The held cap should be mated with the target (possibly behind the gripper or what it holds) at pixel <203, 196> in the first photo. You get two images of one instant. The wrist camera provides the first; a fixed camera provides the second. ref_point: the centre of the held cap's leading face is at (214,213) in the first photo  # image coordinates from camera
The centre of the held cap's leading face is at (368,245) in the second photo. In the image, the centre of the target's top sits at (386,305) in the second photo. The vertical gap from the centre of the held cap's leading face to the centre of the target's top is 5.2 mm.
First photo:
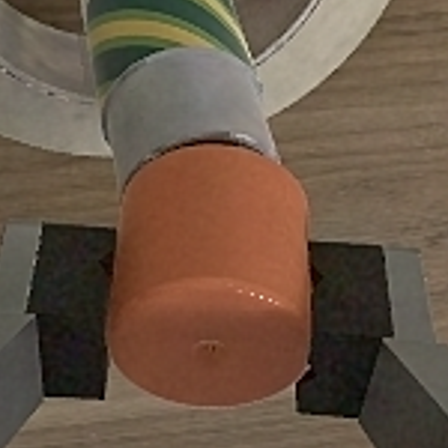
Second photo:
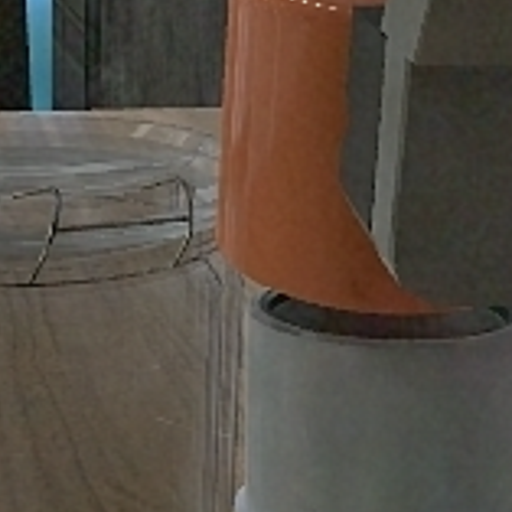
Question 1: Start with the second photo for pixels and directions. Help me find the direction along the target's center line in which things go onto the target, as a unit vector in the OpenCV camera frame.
[0.02, 0.99, 0.15]

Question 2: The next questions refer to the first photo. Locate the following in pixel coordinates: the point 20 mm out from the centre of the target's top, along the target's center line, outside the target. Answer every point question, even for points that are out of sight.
(230,300)

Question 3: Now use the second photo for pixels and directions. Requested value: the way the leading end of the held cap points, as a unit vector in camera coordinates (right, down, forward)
[-0.01, 0.93, 0.35]

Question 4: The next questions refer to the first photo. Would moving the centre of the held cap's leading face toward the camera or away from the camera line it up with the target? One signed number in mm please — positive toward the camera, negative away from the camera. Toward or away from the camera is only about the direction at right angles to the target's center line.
-1

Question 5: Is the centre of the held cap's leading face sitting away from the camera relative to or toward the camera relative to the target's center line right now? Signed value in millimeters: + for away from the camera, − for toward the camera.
-1

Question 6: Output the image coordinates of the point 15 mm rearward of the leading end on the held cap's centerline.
(211,295)

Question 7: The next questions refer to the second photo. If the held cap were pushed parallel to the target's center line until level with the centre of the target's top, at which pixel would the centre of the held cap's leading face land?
(367,304)

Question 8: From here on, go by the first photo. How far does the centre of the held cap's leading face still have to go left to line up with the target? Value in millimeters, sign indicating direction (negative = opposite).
1

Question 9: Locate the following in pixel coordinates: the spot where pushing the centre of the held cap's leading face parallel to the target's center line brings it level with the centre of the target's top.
(207,188)

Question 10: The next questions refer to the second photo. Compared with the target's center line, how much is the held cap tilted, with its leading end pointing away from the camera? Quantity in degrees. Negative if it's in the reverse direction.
11

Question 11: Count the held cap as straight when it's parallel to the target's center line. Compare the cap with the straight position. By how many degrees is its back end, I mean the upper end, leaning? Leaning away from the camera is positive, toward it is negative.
-11°
